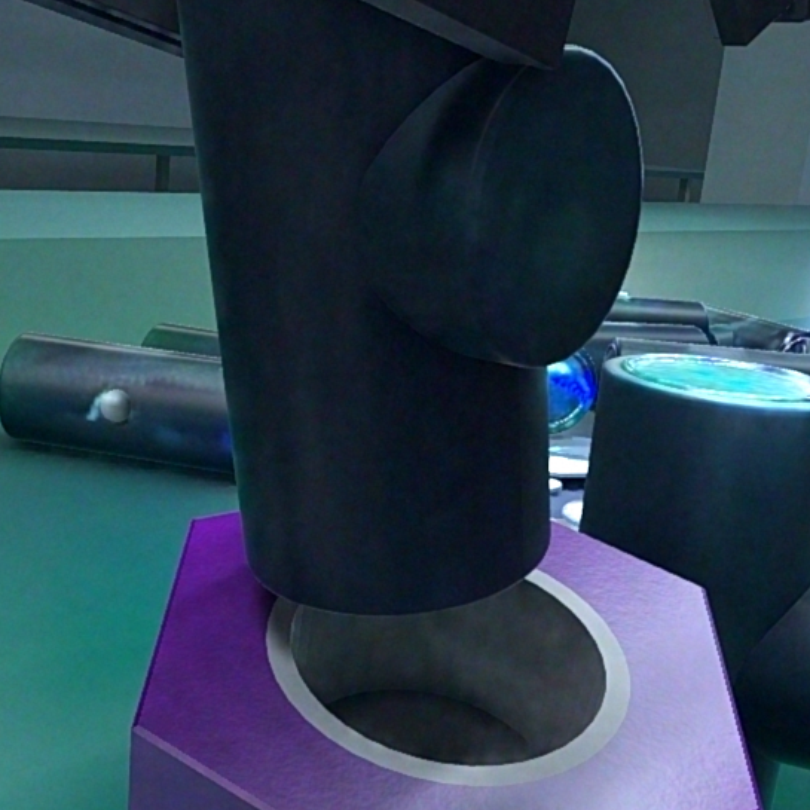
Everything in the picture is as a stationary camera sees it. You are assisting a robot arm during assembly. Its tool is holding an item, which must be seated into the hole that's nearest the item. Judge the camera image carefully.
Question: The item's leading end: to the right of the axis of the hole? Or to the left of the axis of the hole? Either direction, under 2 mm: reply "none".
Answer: left
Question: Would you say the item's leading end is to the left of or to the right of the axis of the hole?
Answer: left
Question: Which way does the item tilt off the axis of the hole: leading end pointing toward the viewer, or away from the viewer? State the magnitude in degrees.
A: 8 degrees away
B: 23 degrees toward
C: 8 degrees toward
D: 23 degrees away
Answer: C
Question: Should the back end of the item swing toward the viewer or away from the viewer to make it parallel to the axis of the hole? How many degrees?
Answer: toward, 8 degrees
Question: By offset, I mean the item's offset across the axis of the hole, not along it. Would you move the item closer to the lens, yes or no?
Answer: Yes
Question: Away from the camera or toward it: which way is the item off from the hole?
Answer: away
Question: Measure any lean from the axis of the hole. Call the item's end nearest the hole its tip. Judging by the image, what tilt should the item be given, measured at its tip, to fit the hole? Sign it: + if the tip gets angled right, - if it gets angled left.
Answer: -13°
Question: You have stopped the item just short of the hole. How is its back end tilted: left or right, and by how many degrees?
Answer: Left, 13°
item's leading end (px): [397, 547]
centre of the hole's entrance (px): [448, 648]
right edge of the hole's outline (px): [606, 680]
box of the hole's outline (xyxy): [290, 552, 606, 766]
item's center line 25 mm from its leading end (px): [386, 396]
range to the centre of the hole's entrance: 20.4 cm
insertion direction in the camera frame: [-0.11, 0.83, 0.55]
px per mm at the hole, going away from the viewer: 4.2
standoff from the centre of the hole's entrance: 10.2 mm
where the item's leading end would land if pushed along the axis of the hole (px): [388, 598]
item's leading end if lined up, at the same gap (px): [459, 597]
